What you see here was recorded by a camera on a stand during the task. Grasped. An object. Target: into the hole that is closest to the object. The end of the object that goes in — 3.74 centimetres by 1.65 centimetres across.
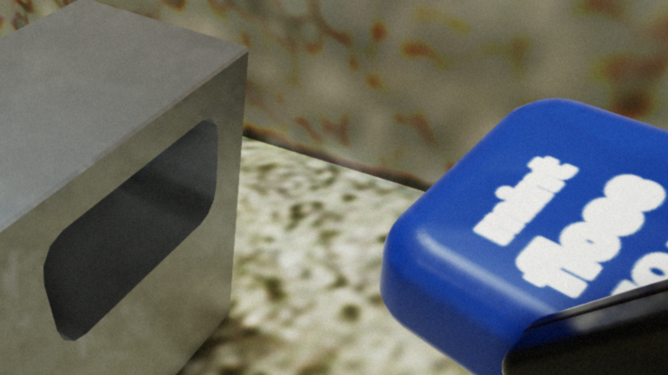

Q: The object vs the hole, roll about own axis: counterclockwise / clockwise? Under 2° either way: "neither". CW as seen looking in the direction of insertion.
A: counterclockwise
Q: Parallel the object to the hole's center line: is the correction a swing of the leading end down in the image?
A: yes
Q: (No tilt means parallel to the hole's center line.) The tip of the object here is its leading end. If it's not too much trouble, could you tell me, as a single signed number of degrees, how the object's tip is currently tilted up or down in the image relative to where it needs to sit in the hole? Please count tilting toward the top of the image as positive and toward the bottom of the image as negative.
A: +7°
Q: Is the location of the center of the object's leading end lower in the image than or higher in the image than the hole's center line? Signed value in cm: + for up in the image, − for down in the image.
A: +2.1
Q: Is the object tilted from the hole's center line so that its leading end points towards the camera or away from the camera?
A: away
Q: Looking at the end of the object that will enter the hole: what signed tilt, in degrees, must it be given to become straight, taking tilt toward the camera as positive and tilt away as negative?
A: 12°
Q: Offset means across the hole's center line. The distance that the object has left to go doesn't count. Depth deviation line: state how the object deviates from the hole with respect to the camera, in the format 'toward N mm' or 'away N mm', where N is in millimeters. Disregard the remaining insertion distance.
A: away 8 mm
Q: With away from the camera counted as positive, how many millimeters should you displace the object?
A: -8 mm
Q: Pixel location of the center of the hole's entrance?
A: (144, 226)
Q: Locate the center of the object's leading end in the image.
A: (444, 193)
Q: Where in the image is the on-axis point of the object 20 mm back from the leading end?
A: (592, 266)
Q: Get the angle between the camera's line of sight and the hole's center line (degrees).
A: 60°
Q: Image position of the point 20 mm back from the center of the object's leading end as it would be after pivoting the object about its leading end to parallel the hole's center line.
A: (602, 250)
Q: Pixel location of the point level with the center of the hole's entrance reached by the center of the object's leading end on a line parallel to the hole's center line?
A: (214, 111)
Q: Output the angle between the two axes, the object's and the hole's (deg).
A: 14°
